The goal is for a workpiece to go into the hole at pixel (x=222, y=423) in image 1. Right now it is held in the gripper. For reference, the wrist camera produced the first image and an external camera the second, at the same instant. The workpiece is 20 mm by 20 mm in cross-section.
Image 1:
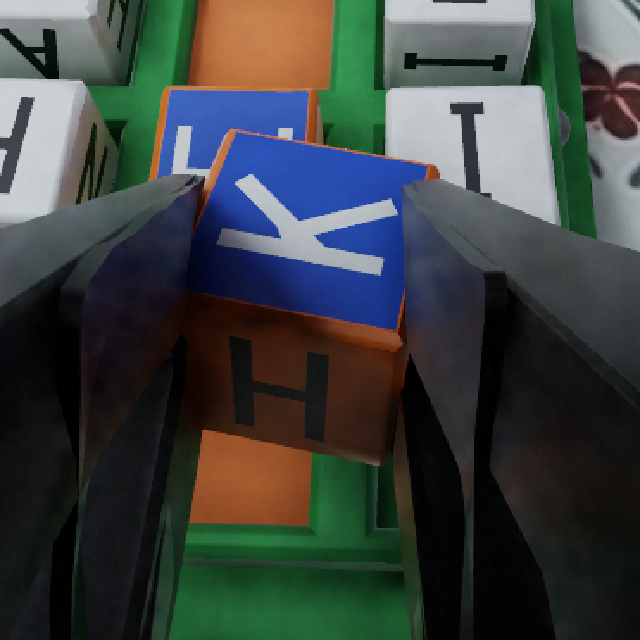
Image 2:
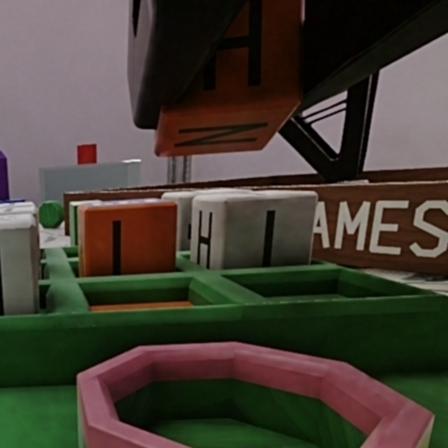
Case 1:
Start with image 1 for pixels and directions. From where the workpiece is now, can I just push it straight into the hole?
Not yet. Swing the workpiece's top 4.0 degrees left and 16.7 degrees toward the bottom of the picture, pivoting on its leading end. Turn it 9.7 degrees counterclockwise, as seen from its top. Shift the workpiece 12 mm left and 1 mm toward the bottom of the picture. Then slide it straight in.
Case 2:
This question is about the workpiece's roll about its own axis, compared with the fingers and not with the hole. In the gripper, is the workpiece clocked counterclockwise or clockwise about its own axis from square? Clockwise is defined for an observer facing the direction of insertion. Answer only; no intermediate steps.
clockwise
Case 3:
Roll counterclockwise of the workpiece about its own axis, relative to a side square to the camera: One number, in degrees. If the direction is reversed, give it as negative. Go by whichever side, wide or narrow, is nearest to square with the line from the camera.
-11.8
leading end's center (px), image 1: (305, 355)
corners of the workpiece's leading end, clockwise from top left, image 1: (234, 256), (421, 292), (389, 473), (172, 427)
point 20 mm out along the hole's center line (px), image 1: (195, 381)
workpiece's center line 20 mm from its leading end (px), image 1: (308, 222)
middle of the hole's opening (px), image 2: (147, 291)
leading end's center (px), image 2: (218, 135)
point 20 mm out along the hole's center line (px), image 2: (149, 179)
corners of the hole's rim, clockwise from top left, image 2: (78, 283), (192, 276), (237, 303), (91, 311)
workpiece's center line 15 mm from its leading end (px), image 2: (219, 47)
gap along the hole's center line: 26 mm
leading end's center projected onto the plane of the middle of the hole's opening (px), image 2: (209, 287)
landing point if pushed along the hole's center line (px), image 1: (319, 416)
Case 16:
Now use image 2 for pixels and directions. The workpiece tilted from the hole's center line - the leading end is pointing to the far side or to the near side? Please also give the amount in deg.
near side, 17.2 degrees
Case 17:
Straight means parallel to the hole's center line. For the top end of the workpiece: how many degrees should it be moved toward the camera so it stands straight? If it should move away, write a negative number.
+17.2°
